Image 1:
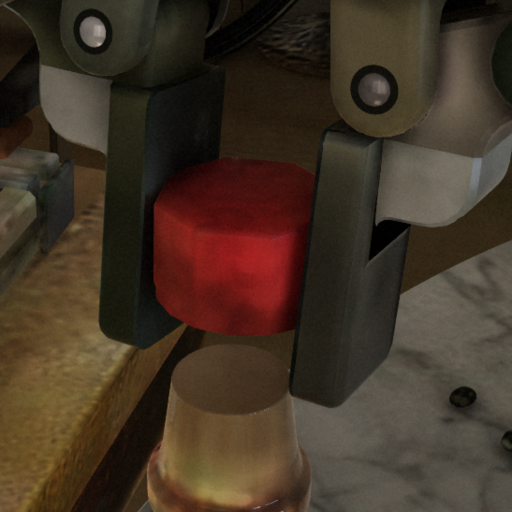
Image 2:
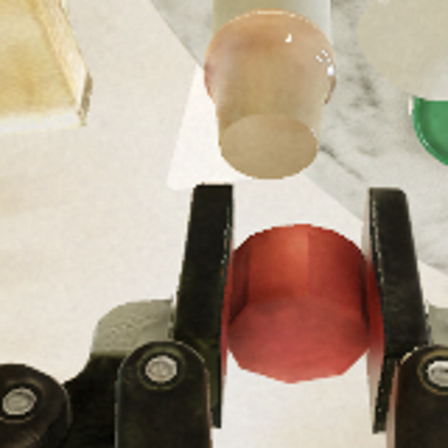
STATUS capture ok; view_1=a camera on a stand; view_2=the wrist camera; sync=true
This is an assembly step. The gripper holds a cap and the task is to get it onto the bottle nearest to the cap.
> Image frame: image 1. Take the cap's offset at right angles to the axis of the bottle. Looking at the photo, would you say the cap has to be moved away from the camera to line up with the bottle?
Yes

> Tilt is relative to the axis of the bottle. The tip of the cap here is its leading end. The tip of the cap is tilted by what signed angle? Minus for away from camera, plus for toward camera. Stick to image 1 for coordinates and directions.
+3°

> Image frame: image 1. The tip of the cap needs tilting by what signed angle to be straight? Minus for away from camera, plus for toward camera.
-3°

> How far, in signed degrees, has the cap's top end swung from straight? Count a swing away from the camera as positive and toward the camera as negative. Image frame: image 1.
+3°

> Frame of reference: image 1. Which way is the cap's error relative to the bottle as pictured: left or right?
Right
